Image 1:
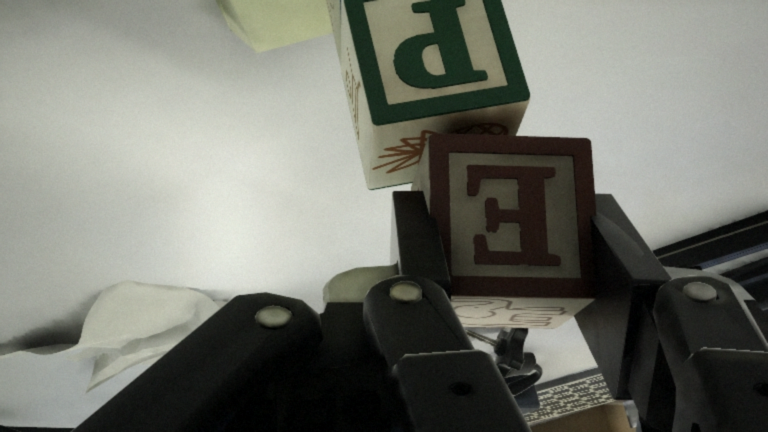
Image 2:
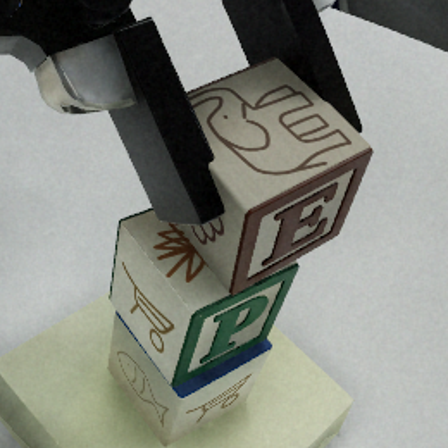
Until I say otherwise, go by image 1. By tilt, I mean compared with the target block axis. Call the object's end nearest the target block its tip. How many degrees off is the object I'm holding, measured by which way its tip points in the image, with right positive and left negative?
13°

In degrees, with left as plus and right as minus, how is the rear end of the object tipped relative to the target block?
+13°

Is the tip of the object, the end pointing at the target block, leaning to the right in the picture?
Yes

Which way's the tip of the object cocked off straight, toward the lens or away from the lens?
Toward

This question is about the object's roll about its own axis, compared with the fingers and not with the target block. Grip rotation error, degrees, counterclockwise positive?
-2°

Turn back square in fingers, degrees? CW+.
-2°

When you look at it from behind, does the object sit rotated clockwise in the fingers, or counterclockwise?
clockwise

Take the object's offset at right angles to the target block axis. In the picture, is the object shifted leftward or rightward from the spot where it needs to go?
It's shifted rightward.

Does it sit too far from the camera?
Yes.

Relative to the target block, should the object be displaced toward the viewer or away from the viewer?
Toward the viewer

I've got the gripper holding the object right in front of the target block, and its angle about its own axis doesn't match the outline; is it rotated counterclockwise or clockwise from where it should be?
It's rotated 2° clockwise from where it should be.
